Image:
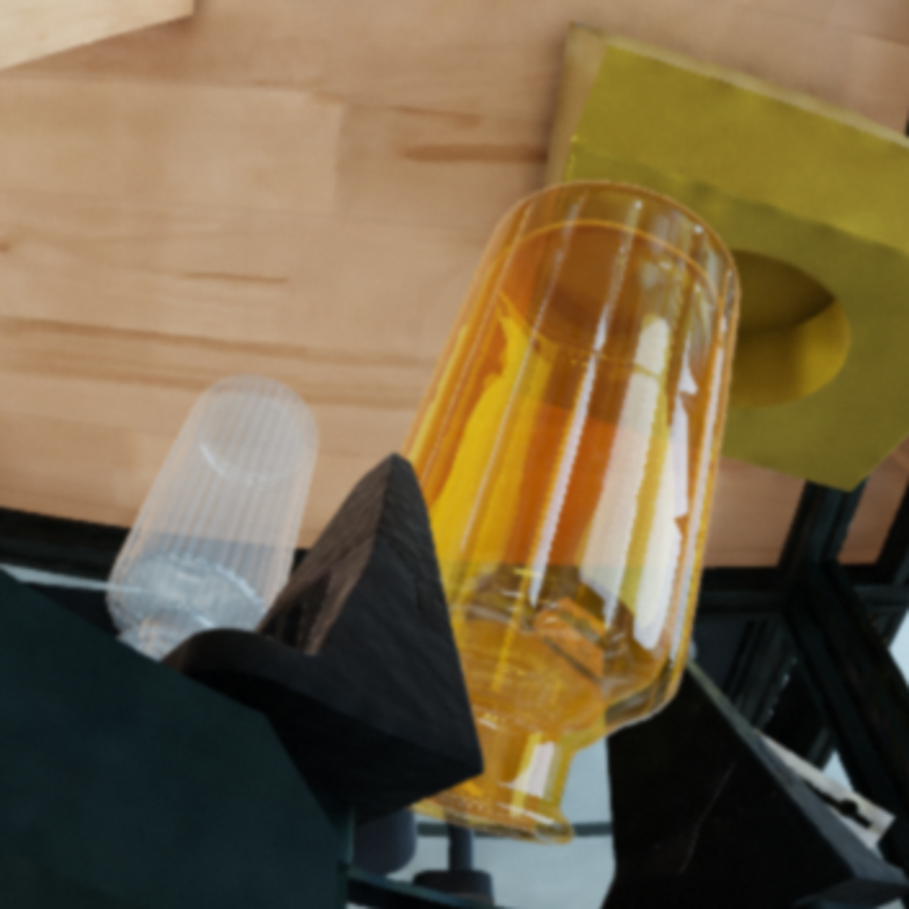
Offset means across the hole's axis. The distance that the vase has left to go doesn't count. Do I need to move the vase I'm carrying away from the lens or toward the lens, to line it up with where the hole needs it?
I need to move it away from the lens.

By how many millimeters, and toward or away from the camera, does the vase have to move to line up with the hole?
16.2 mm away from the camera.

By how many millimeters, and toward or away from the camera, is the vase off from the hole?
16.2 mm toward the camera.

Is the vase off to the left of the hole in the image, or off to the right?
It's off to the left.

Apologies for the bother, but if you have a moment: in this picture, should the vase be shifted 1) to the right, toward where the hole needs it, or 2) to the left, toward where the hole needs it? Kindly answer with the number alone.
1
